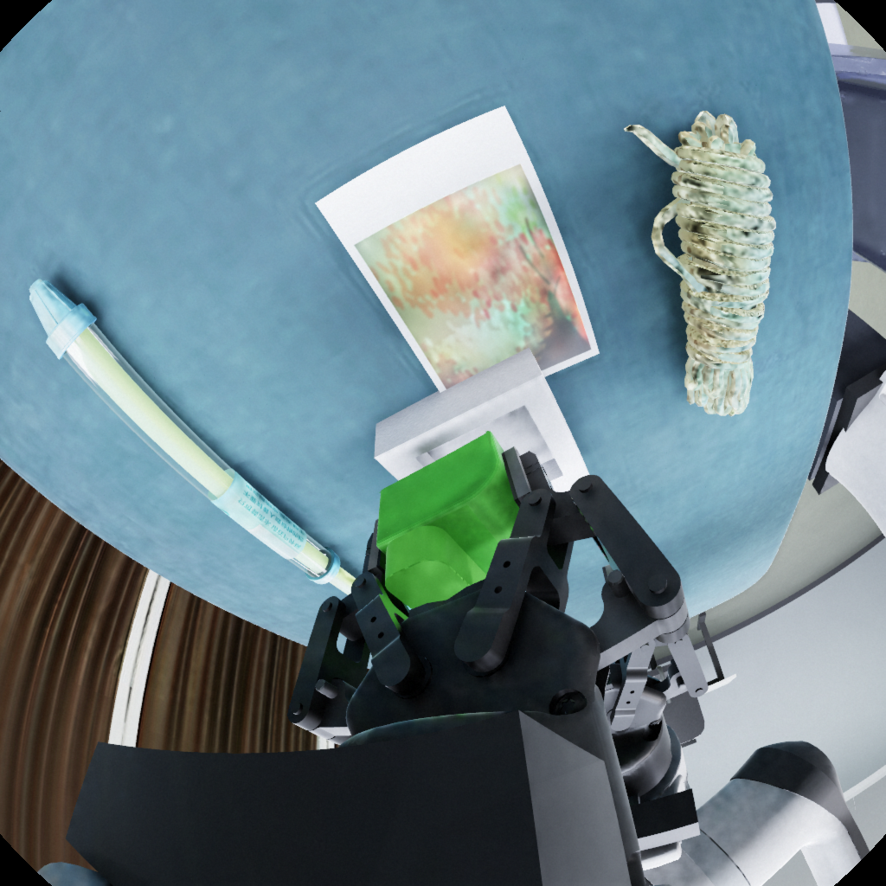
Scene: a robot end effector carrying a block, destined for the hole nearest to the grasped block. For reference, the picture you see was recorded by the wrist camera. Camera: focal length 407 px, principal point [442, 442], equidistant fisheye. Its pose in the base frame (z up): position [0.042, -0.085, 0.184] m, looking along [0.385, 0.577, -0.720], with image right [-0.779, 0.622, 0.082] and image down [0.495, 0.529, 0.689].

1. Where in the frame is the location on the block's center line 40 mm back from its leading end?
[474, 561]
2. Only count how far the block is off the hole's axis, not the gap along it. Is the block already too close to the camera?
Yes
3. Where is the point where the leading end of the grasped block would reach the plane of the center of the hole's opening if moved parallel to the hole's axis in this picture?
[459, 463]
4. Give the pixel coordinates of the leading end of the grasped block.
[465, 502]
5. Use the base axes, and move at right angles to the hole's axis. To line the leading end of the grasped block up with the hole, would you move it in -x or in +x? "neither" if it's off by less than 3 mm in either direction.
-x
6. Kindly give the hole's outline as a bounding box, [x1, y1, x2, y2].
[414, 404, 563, 515]
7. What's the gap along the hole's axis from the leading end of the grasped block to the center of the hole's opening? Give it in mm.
28 mm
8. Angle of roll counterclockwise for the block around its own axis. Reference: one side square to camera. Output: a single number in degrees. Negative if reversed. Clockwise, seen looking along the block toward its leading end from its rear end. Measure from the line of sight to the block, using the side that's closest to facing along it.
23
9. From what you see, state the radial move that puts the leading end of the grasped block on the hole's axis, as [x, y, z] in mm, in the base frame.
[-12.7, 16.9, 0.0]
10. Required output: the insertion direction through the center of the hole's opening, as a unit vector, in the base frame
[0.00, 0.00, -1.00]
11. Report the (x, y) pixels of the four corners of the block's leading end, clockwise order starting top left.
[378, 490], [489, 429], [543, 511], [445, 559]
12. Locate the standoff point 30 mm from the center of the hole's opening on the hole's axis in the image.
[503, 508]
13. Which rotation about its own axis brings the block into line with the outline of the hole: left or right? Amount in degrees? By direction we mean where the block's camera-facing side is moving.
Right, 1°
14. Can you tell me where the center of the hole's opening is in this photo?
[494, 467]
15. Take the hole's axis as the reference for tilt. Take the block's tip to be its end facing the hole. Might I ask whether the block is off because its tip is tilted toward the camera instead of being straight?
No
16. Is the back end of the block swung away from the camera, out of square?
No
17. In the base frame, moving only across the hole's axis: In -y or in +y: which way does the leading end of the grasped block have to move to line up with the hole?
+y
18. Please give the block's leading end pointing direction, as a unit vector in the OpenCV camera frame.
[-0.06, -0.53, 0.84]
